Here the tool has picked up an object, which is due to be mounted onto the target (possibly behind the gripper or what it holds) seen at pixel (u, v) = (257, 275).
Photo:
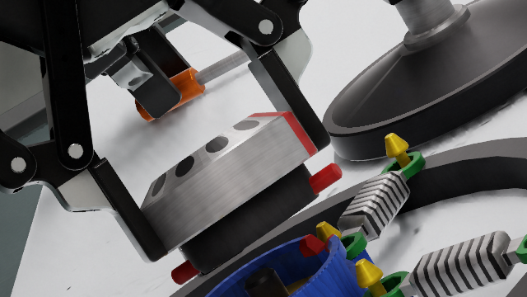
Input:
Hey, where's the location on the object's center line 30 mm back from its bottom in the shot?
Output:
(211, 160)

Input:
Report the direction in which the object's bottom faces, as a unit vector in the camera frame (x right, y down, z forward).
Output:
[0.56, 0.83, -0.01]

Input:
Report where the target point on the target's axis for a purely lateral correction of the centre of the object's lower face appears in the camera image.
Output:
(240, 248)

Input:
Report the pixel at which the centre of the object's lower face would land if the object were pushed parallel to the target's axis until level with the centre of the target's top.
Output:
(279, 262)

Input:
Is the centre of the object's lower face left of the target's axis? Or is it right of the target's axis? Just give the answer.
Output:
Right

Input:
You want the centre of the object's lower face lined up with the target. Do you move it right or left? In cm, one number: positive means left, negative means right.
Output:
+0.9

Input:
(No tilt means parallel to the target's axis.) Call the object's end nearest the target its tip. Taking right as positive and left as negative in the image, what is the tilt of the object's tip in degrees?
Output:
2°

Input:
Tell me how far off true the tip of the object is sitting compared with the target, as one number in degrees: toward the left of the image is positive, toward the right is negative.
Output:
-2°

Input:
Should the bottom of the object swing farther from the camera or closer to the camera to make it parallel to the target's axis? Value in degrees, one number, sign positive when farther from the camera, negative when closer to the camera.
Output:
+15

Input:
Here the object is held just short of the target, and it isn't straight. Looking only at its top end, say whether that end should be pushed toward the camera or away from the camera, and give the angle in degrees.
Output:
Toward the camera, 15°

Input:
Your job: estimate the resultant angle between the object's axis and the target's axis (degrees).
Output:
15 degrees
